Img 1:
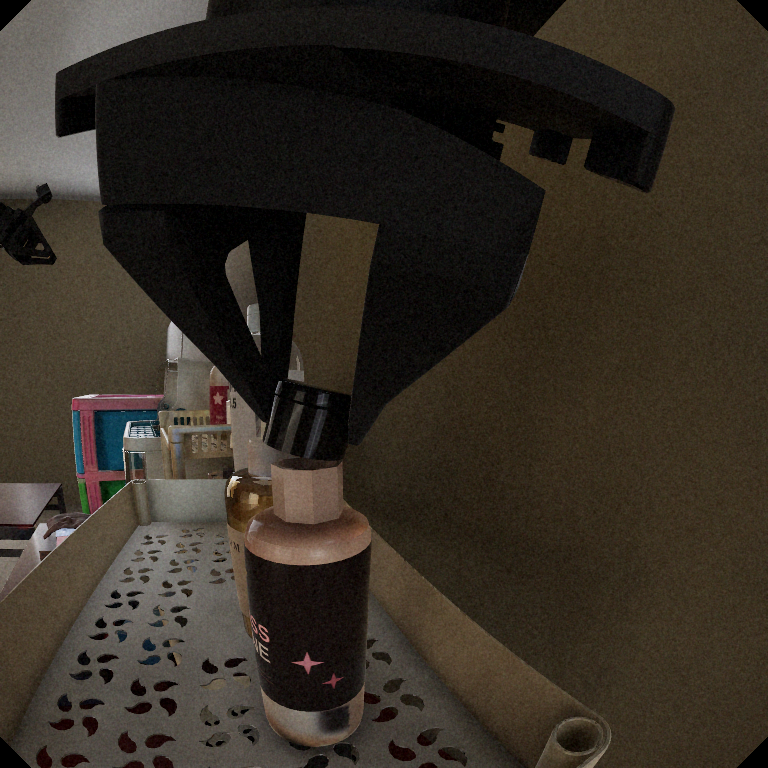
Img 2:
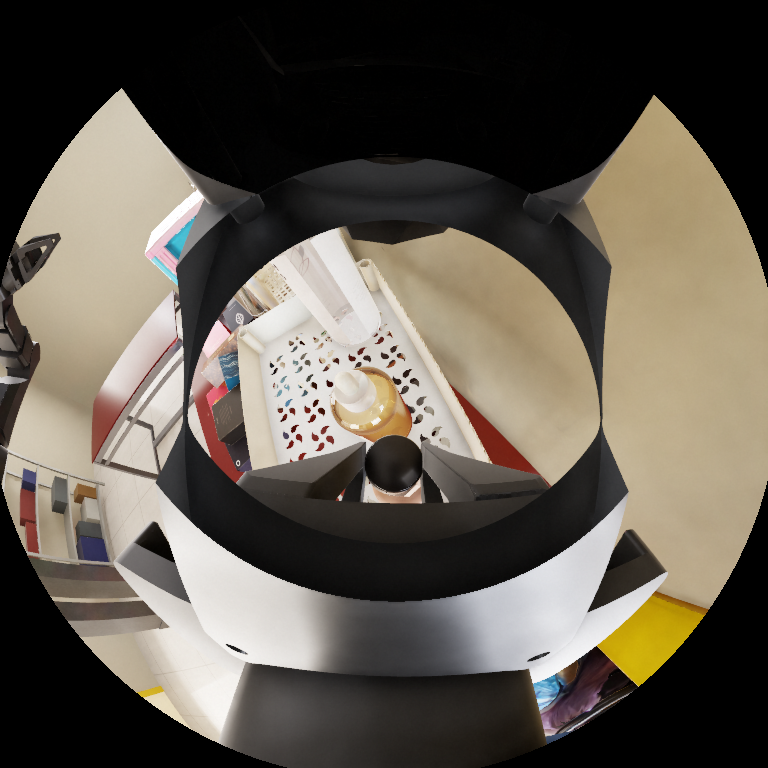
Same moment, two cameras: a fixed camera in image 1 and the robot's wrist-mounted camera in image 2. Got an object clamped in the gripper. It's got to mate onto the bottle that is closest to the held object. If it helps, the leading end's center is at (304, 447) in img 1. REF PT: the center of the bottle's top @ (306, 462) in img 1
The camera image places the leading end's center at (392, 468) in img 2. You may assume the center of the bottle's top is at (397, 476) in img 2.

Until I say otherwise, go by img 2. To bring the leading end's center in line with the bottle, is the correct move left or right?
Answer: right
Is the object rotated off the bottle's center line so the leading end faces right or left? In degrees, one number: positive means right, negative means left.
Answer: -13
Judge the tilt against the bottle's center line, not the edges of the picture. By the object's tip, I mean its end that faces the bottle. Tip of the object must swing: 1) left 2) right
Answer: 2
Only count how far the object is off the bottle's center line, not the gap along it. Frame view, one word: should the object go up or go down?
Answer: down
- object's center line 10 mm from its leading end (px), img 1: (310, 416)
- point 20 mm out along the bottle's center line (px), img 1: (306, 395)
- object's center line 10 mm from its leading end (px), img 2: (392, 466)
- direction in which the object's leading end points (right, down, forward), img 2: [0.03, 0.41, 0.91]
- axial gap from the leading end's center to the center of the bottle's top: 3.9 mm
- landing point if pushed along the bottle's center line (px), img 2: (393, 469)
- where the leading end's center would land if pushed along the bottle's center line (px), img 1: (304, 459)
